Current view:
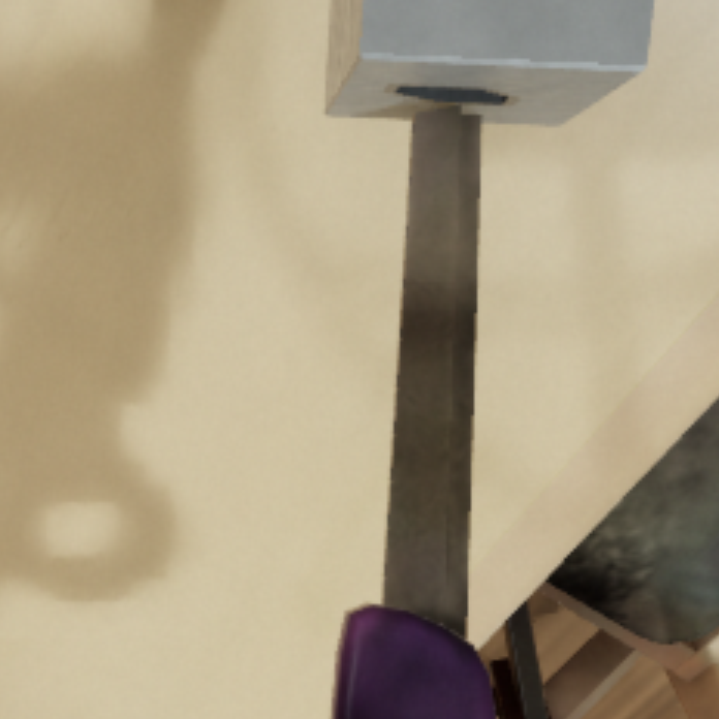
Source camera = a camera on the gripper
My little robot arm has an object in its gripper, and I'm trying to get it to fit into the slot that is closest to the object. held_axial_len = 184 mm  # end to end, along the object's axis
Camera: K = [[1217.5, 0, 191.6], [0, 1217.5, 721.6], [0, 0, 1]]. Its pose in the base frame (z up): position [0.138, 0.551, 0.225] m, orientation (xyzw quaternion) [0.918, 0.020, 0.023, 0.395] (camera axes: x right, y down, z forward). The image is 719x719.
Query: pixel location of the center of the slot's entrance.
[452, 95]
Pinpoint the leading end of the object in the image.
[447, 107]
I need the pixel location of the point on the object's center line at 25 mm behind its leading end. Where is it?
[439, 309]
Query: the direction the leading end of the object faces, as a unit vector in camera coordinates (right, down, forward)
[0.00, -0.99, -0.16]
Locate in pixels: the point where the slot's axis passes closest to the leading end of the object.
[451, 100]
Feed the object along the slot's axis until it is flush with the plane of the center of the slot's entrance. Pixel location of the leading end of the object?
[447, 102]
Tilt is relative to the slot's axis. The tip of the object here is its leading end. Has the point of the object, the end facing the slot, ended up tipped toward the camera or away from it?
Away from it
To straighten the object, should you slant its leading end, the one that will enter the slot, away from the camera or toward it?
toward
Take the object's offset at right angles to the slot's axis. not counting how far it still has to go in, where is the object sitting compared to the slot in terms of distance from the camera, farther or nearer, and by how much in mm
farther, 3.9 mm
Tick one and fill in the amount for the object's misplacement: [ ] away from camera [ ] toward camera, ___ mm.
Away from camera, 3.9 mm
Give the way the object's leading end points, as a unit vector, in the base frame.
[-0.02, 0.80, -0.60]
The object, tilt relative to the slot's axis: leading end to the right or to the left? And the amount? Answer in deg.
3 deg left
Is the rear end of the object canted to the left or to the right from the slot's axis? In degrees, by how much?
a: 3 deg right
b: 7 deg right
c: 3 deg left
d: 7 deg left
a
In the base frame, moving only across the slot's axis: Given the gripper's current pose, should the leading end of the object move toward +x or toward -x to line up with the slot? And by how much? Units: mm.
0.4 mm -x
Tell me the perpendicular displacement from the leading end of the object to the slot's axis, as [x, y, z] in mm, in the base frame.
[-0.4, 2.1, 3.4]
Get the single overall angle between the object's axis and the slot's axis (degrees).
6
